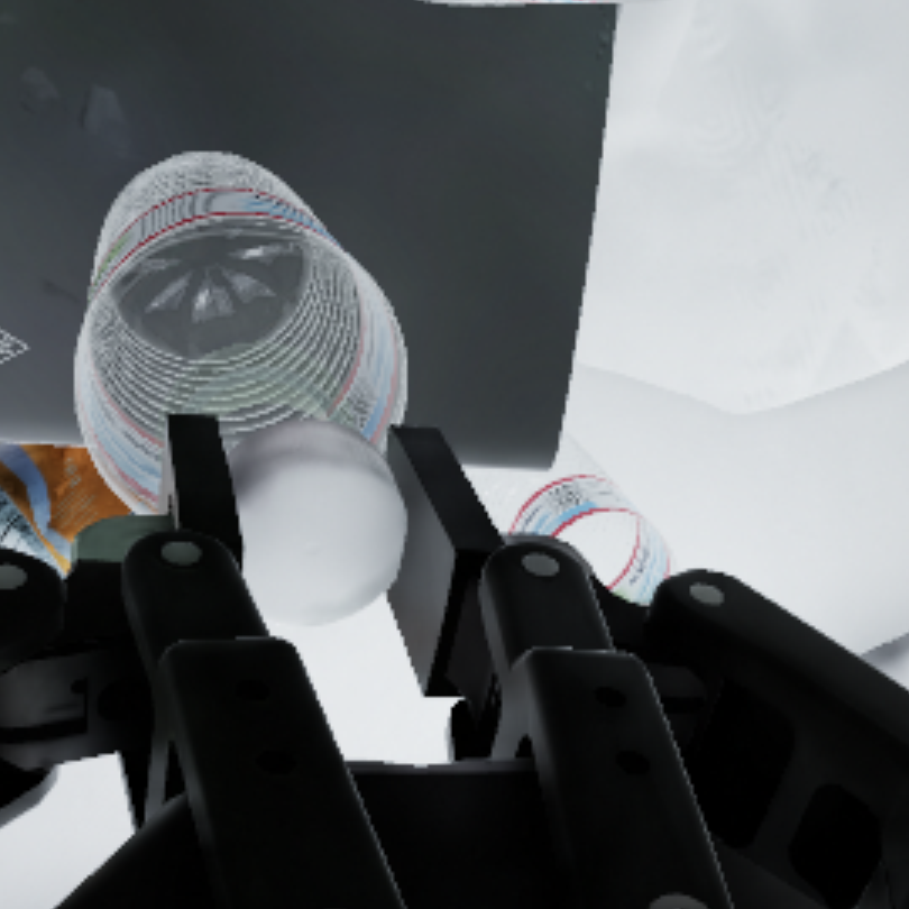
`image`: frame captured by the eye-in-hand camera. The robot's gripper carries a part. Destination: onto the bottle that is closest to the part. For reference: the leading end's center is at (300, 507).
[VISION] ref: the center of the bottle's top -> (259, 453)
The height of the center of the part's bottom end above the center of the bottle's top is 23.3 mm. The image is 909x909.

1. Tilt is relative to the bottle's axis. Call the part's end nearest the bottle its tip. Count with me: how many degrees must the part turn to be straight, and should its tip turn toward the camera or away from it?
7 degrees, away from the camera.
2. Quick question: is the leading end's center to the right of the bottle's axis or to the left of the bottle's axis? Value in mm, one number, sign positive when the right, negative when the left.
3.8
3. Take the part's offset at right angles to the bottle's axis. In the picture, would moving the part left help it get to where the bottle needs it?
Yes
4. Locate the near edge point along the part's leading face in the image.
(278, 422)
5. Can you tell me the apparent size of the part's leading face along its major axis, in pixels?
194 px
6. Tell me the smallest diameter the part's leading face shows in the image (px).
167 px
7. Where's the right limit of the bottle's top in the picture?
(345, 430)
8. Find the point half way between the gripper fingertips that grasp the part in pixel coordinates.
(295, 477)
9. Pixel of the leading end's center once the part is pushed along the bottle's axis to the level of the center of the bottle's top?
(283, 449)
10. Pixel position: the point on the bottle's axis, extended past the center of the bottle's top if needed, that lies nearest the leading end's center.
(273, 512)
